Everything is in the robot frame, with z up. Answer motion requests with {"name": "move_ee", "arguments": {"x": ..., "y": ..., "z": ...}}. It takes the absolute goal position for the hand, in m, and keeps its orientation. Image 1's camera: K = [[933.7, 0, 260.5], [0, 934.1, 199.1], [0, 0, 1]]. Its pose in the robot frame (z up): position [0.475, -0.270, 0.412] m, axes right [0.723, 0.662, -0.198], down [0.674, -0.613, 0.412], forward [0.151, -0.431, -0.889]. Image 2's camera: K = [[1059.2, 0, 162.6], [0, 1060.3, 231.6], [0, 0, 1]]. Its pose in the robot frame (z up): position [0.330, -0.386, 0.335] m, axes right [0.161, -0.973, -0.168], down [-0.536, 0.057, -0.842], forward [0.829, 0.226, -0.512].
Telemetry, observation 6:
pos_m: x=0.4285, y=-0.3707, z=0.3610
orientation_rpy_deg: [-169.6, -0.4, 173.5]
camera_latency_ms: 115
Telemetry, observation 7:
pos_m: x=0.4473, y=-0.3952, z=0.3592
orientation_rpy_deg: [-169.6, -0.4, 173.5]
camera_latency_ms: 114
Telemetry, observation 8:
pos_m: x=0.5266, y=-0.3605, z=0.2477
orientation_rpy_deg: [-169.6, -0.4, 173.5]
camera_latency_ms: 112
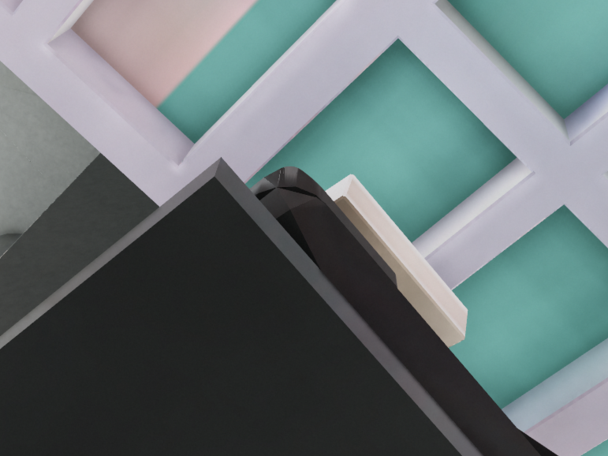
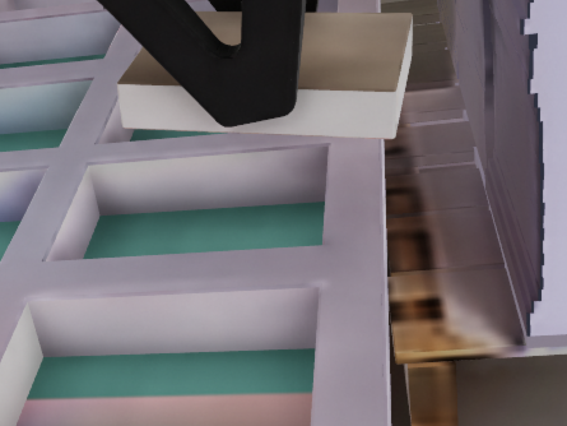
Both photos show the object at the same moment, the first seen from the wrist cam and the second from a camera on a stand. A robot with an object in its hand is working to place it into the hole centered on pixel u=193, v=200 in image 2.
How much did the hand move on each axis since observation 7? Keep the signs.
x=0.0793, y=0.0347, z=-0.1115

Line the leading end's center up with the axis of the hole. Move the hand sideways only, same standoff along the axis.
{"name": "move_ee", "arguments": {"x": 0.5217, "y": -0.3415, "z": 0.2477}}
